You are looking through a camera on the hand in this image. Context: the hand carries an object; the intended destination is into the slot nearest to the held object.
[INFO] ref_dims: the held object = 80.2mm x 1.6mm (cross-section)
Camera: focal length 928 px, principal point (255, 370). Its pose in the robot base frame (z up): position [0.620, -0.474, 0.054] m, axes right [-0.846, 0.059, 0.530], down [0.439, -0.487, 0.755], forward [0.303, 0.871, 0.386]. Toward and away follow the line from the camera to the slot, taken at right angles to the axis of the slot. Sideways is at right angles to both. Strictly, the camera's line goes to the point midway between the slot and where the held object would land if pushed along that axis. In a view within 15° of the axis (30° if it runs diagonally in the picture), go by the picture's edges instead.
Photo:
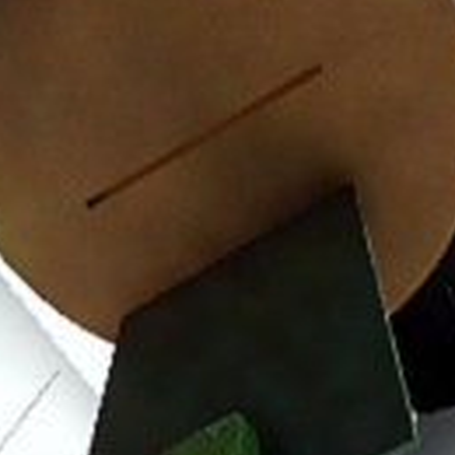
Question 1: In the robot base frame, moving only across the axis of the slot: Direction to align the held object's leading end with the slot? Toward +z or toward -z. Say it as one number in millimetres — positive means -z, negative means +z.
32
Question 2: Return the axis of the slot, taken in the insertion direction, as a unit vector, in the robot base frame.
[-0.13, 0.99, 0.00]
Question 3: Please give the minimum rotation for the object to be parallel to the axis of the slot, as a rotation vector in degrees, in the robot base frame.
[5, 1, 8]
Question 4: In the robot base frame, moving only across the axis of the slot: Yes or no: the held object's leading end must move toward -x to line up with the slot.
Yes
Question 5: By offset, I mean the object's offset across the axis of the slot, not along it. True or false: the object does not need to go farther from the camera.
True
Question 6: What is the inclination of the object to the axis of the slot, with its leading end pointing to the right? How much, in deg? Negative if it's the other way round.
-8
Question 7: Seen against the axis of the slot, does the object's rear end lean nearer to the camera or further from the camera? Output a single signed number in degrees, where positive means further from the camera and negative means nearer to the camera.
-5
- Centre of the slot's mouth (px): (196, 140)
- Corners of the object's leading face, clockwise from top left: (121, 316), (352, 179), (355, 184), (124, 320)
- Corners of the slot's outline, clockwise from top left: (84, 202), (319, 62), (323, 70), (89, 209)
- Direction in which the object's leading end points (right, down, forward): [0.00, -0.54, 0.84]
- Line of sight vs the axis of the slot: 23 degrees
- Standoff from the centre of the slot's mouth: 6 mm
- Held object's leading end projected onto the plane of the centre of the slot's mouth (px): (237, 244)
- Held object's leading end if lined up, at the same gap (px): (191, 148)
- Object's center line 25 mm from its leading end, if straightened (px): (216, 293)
